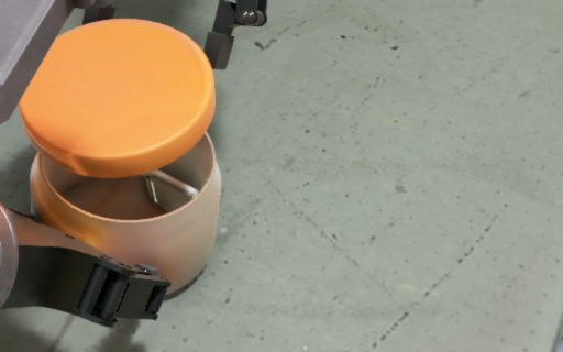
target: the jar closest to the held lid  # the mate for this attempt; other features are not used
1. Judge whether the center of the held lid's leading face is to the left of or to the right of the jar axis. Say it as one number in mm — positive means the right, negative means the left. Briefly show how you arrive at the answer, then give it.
Leading end at (118, 103), jar at (127, 155)
Gap along the axis ≈ 18.8 mm
Pushed straight on, it lands at (118, 131)
Its miss has a component of 10.5 px to the left
Scale that way ≈ 2.13 px/mm
Offset = 10.5 / 2.13 = 4.9 mm
Answer: -4.9

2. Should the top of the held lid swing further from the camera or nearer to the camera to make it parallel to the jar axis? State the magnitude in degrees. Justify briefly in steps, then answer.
If it were straight, the held lid would be seen about 45° from end-on
It's seen about 44° from end-on
Its top leans 45 - 44 = 1° nearer to the camera, so its leading end points further from the camera
Answer: 1 deg further

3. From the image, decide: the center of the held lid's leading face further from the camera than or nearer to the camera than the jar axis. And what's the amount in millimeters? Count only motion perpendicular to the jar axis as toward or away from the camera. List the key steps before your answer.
Leading end at (118, 103), jar at (127, 155)
Gap along the axis ≈ 18.8 mm
Pushed straight on, it lands at (118, 131)
Its miss has a component of 23.4 px further from the camera
Scale that way ≈ 1.53 px/mm
Offset = 23.4 / 1.53 = 15.3 mm
Answer: 15.3 mm further

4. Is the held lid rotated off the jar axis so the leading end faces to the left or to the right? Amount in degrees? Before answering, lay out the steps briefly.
Leading end at (118, 103)
10 mm back along its center line: (116, 89)
If it were straight, that would be at (119, 88)
The difference has a component of 3.0 px to the left
At about 2.19 px/mm, that's 3.0 / 2.19 = 1.4 mm
Its top leans asin(1.4 / 10) = 8° that way, so its leading end points to the right
Answer: 8 deg right

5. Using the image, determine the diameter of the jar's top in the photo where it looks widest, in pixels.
179

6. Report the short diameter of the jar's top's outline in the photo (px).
129

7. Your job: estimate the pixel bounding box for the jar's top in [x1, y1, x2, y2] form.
[37, 94, 216, 224]

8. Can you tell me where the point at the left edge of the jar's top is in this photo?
(37, 152)

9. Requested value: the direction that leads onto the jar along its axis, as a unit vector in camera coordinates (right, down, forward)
[-0.12, 0.67, 0.73]

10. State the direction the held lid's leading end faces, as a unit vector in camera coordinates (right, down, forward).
[0.01, 0.64, 0.77]
